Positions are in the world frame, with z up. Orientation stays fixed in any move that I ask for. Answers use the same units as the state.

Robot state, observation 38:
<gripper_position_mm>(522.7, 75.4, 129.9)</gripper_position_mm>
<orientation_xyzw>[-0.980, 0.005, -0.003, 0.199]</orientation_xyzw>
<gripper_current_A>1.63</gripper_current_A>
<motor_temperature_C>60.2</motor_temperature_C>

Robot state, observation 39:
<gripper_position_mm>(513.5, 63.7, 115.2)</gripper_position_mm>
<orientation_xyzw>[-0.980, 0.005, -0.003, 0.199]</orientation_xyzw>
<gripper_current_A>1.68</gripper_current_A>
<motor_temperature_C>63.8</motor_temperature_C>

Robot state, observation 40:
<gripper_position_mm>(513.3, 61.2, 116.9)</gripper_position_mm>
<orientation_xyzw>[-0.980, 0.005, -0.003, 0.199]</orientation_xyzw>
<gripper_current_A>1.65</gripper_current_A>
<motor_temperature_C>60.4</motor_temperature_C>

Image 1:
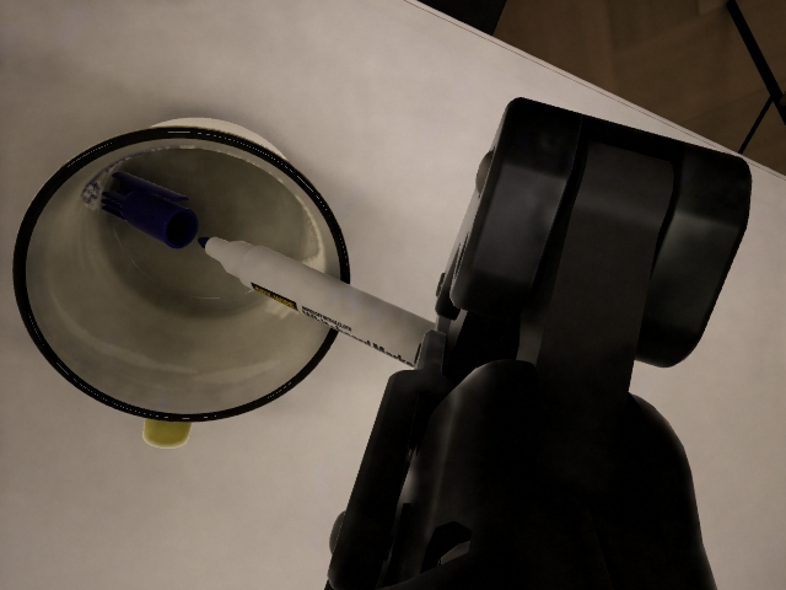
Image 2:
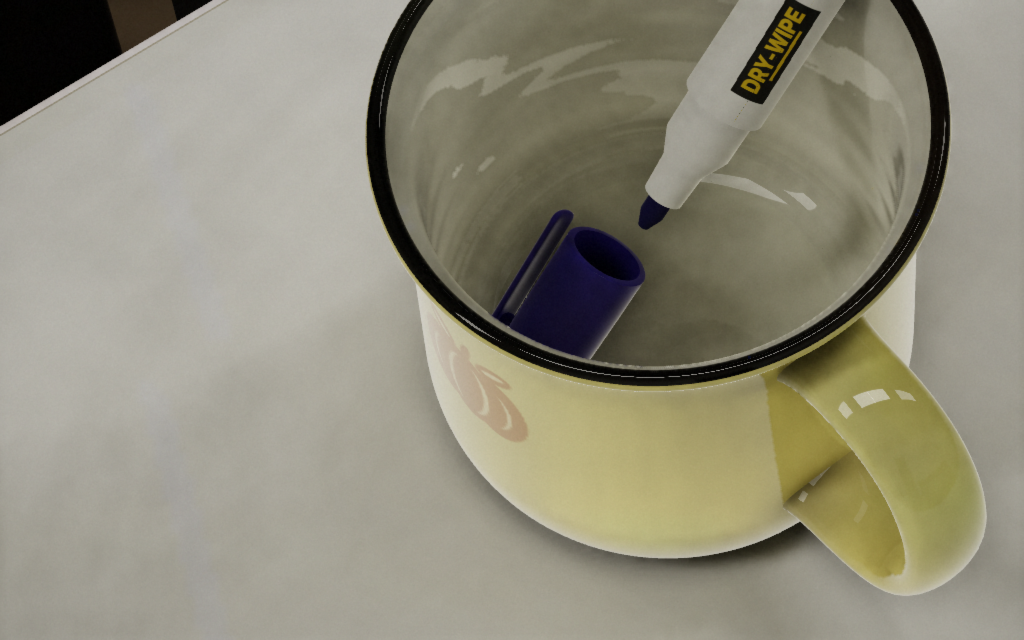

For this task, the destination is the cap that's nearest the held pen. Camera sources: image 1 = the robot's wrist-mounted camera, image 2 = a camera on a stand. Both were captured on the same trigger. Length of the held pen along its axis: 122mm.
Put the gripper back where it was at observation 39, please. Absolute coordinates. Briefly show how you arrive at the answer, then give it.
Now at (513.3, 61.2, 116.9)
Move by (0.2, 2.5, -1.7)
x: 513.3 + 0.2 = 513.5
y: 61.2 + 2.5 = 63.7
z: 116.9 - 1.7 = 115.2
=> (513.5, 63.7, 115.2)
